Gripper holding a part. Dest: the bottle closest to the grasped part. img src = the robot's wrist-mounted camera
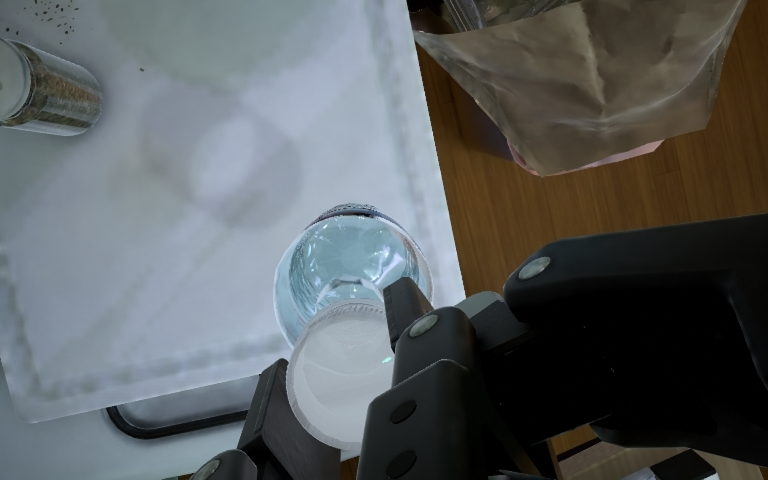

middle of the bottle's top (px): (350, 321)
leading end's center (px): (359, 364)
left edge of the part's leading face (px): (292, 363)
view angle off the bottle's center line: 12.5 deg
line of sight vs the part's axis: 15.3 deg
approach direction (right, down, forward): [-0.04, -0.10, 0.99]
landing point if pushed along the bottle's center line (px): (359, 300)
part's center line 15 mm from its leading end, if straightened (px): (359, 386)
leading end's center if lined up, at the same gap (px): (346, 394)
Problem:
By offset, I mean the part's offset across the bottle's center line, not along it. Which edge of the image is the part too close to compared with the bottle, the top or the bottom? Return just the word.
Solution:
top
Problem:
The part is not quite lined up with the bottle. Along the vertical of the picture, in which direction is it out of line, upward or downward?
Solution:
Upward
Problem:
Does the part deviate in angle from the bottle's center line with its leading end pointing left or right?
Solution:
right
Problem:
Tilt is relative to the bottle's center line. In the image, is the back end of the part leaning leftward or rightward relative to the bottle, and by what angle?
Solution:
Leftward, 3.5°
